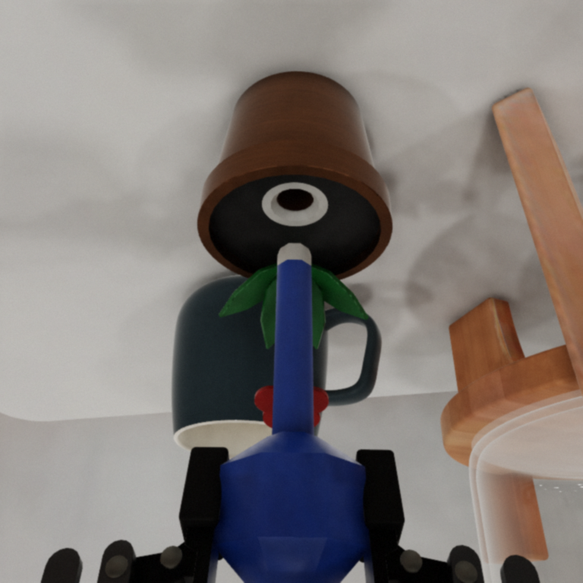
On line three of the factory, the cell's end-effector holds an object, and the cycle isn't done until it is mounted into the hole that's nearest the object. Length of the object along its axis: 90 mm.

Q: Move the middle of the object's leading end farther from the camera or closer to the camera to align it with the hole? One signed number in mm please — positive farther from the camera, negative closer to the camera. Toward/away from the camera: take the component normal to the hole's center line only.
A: +5.0
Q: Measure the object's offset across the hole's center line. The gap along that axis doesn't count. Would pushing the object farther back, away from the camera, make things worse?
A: No
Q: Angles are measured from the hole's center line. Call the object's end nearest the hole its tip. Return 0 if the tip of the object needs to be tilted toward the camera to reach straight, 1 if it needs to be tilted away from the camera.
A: 0
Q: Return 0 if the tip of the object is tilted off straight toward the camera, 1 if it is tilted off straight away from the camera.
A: 1
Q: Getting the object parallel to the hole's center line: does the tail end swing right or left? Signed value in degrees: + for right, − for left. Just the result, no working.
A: -1
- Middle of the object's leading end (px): (294, 251)
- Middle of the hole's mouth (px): (294, 205)
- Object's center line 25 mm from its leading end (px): (293, 322)
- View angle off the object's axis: 51°
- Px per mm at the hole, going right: 3.0
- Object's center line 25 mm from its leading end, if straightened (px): (292, 324)
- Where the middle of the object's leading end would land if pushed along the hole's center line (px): (295, 195)
